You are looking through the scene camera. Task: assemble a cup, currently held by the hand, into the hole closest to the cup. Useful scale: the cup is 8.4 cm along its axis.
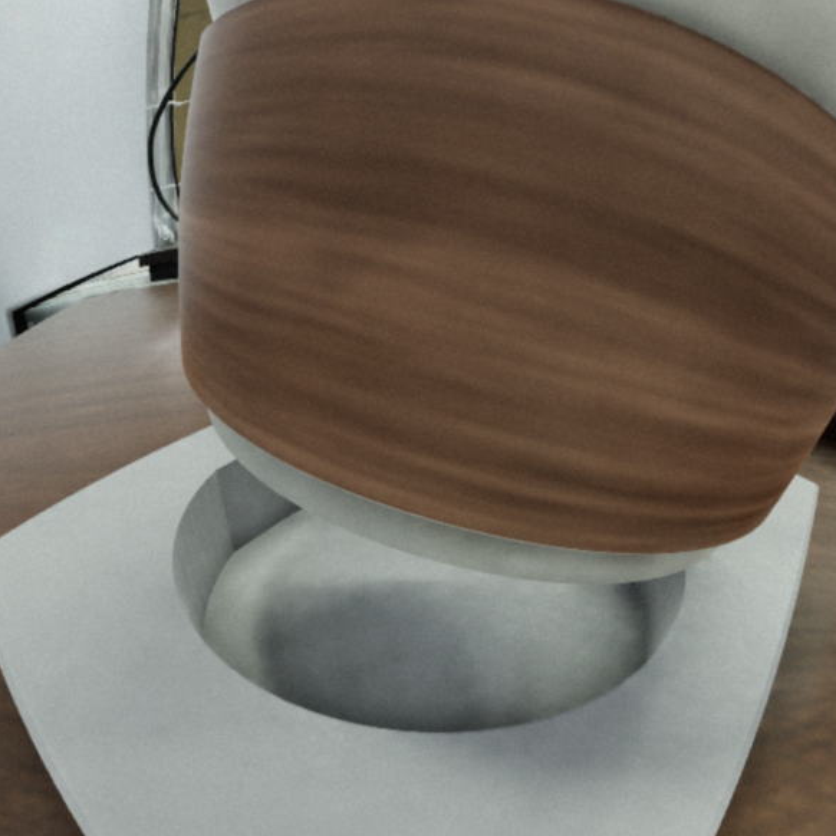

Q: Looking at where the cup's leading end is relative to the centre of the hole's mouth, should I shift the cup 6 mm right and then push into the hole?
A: No. That move goes the wrong way. Swing the cup's back end 8.0° left and 2.4° to the far side, pivoting on its bottom. Move the cup 6 mm left. Then guide it straight in.
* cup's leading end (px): (486, 396)
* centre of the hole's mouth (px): (432, 505)
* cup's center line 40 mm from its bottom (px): (580, 70)
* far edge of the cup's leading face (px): (486, 321)
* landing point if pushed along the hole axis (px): (473, 511)
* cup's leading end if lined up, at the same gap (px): (439, 390)
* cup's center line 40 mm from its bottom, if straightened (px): (522, 61)
